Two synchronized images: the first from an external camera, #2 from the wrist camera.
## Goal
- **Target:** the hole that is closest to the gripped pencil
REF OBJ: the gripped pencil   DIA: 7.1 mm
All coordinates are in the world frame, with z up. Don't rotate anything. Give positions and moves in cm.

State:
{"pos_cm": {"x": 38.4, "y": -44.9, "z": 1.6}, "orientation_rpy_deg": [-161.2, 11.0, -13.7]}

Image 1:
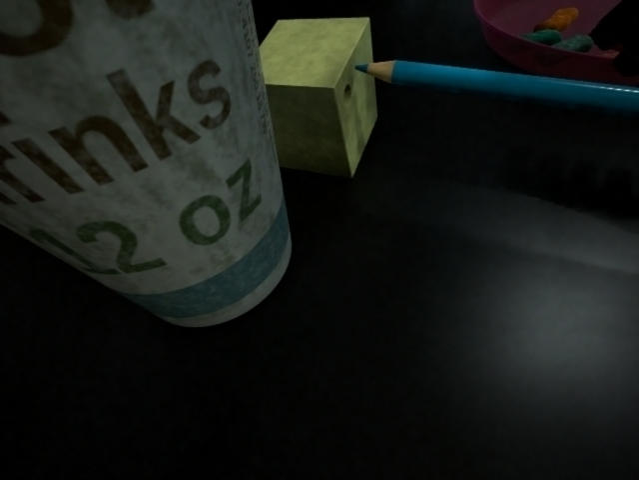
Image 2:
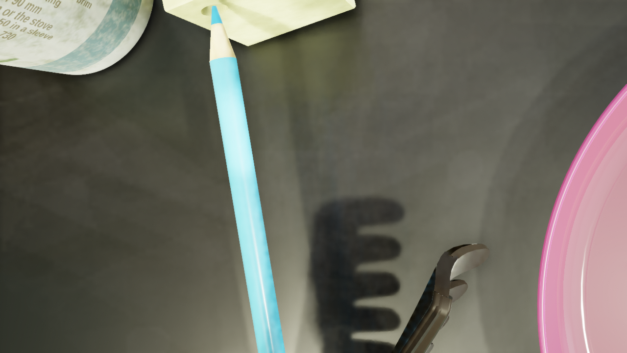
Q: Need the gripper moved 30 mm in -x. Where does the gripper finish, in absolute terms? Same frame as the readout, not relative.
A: {"x": 35.4, "y": -44.9, "z": 1.6}
